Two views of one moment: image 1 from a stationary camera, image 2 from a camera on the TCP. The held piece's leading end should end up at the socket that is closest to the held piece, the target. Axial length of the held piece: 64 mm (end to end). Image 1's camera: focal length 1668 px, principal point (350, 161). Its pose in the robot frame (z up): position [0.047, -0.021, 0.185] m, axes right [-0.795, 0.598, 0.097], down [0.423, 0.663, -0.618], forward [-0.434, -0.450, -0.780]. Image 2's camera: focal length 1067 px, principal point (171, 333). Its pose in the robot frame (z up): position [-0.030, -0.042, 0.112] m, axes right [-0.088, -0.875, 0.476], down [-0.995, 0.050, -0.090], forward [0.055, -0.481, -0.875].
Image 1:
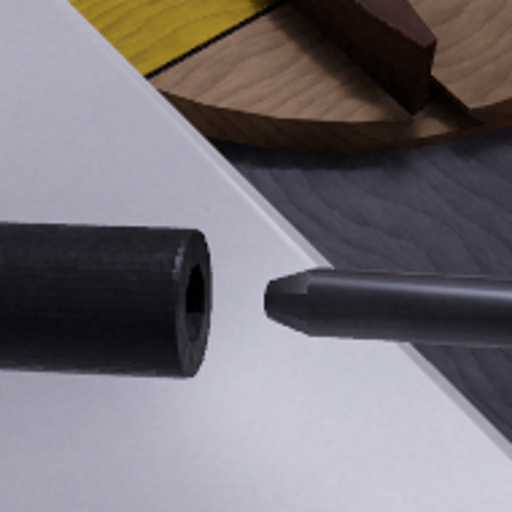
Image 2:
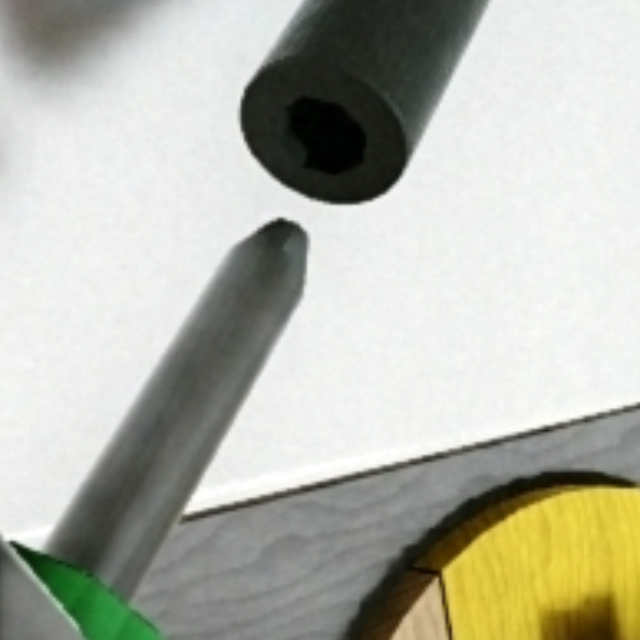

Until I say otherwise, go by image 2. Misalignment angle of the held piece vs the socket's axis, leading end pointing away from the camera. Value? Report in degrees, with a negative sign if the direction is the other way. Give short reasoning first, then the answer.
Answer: Leading end at (289, 233)
30 mm back along its center line: (127, 506)
If it were straight, that would be at (133, 510)
The difference has a component of 0.5 px towards the camera
At about 5.54 px/mm, that's 0.5 / 5.54 = 0.1 mm
Its tail end leans asin(0.1 / 30) = 0° that way
Answer: 0
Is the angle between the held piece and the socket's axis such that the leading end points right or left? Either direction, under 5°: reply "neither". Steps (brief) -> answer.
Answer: Leading end at (289, 233)
30 mm back along its center line: (127, 506)
If it were straight, that would be at (133, 510)
The difference has a component of 6.9 px left
At about 13.81 px/mm, that's 6.9 / 13.81 = 0.5 mm
Its tail end leans asin(0.5 / 30) = 1° that way, so its leading end points right
Answer: neither
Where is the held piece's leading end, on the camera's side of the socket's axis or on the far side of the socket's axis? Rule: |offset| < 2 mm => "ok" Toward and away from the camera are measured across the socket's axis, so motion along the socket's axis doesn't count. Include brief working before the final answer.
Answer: Image 2: leading end at (289, 233), socket at (320, 137)
Image 1: leading end at (267, 299), socket at (195, 303)
Let g be the gap along the axis, d the offset away from image 2's camera, and s the offset to the right in image 2
s ≈ 1.8 mm
In image 2 it looks 8.5 mm out along the axis: 0.7 g + 0.71 d - 0.01 s = 8.5
In image 1 it looks 7.7 mm out along the axis: 0.97 g + 0.24 d + 0.04 s = 7.7
Solving: g = 6.5 mm, d = 5.6 mm
Answer: far side
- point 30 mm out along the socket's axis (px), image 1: (482, 315)
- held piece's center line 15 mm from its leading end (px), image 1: (406, 306)
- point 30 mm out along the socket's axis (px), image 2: (168, 398)
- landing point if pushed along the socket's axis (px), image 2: (315, 185)
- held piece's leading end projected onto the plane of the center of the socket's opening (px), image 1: (208, 296)
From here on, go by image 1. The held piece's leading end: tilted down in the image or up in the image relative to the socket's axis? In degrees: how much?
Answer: 1° up
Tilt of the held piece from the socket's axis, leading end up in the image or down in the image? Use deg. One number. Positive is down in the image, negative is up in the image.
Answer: -1
